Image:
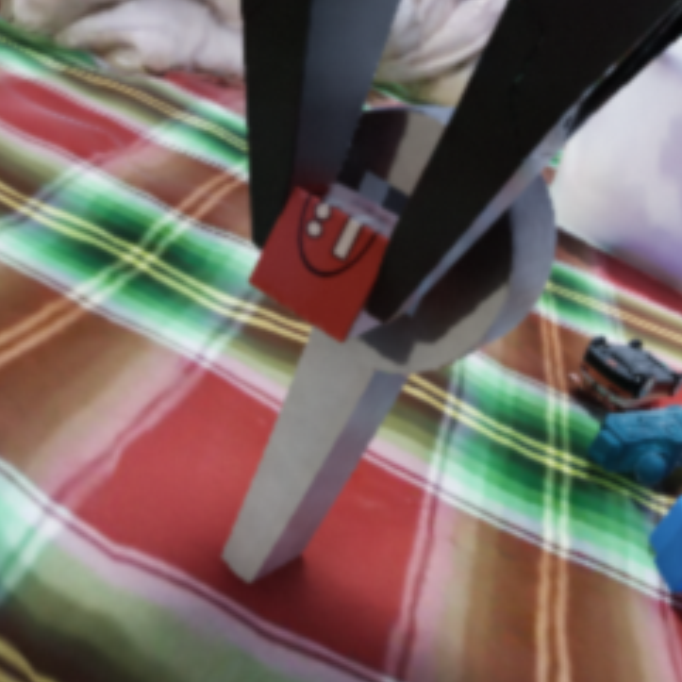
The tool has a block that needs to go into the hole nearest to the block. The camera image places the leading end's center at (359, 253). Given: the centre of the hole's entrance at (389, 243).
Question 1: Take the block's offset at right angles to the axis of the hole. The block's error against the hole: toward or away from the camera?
Away
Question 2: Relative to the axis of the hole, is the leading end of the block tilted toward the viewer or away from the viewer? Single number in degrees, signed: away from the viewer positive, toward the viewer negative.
+12
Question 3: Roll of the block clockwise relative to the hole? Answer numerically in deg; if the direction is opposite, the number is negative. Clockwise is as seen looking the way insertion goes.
+1
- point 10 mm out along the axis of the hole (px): (356, 251)
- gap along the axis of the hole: 4.8 mm
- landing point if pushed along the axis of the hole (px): (375, 249)
